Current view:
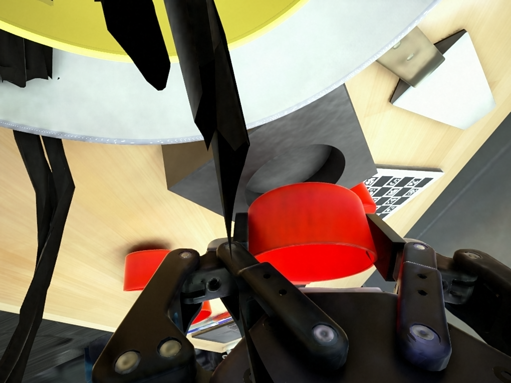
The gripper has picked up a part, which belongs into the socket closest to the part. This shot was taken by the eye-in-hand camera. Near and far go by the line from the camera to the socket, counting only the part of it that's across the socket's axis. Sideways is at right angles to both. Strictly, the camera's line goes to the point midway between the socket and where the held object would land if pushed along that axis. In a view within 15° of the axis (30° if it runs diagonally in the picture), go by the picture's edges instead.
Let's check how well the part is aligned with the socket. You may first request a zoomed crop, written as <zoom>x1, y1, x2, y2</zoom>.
<zoom>180, 80, 420, 320</zoom>
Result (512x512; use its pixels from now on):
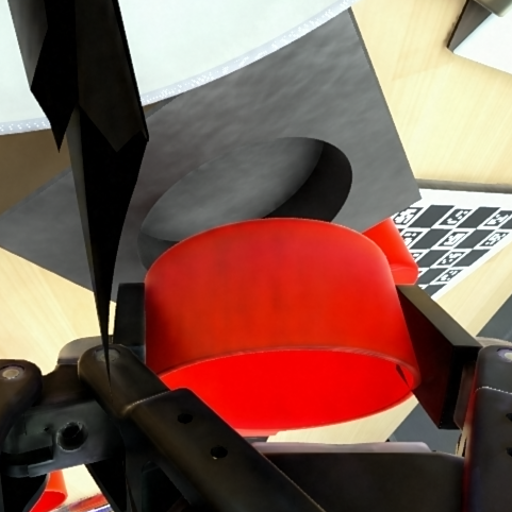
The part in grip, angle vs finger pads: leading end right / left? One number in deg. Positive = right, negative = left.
0
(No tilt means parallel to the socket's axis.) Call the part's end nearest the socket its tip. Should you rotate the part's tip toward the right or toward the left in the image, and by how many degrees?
Toward the left, 16°
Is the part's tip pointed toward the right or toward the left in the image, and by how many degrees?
Toward the right, 16°
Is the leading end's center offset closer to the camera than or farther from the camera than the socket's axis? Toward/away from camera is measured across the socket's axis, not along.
closer
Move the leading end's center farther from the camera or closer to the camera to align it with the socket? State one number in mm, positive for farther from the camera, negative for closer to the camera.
+12
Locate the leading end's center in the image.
x=262, y=279
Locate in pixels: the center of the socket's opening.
x=246, y=221
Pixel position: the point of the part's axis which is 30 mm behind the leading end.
x=273, y=377
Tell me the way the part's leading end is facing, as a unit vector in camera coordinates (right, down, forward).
[-0.01, -0.85, 0.53]
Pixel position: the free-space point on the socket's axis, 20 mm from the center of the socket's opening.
x=268, y=268
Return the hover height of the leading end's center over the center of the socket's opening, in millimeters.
28 mm
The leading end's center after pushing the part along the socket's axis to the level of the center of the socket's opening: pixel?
x=228, y=208
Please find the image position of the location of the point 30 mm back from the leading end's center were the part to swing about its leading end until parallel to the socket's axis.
x=304, y=371
